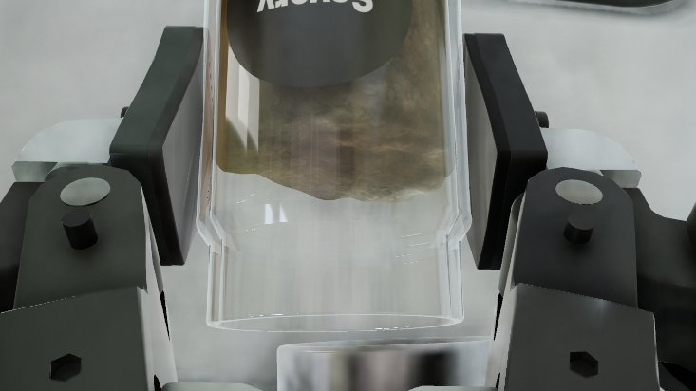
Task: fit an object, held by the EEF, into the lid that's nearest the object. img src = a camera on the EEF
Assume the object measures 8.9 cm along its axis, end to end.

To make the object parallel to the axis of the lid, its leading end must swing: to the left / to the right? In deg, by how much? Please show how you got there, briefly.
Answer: Leading end at (336, 324)
50 mm back along its center line: (333, 29)
If it were straight, that would be at (327, 19)
The difference has a component of 5.0 px to the right
At about 5.92 px/mm, that's 5.0 / 5.92 = 0.8 mm
Its tail end leans asin(0.8 / 50) = 1° that way, so its leading end points to the left
So: right, 1°
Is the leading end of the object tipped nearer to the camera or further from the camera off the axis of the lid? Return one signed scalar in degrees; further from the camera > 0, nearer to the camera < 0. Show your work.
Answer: If it were straight, the object would be seen about 90° from end-on
It's seen about 94° from end-on
Its tail end leans 94 - 90 = 4° further from the camera, so its leading end points nearer to the camera
So: -4
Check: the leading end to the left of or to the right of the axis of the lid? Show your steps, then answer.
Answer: Leading end at (336, 324), lid at (394, 341)
Gap along the axis ≈ 3.5 mm
Pushed straight in, it lands at (337, 348)
Its miss has a component of 57.1 px to the left
Scale that way ≈ 5.82 px/mm
Offset = 57.1 / 5.82 = 9.8 mm
So: left
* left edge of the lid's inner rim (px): (290, 345)
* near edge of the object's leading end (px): (328, 314)
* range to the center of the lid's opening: 13.0 cm
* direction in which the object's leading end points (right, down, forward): [0.02, 0.97, -0.24]
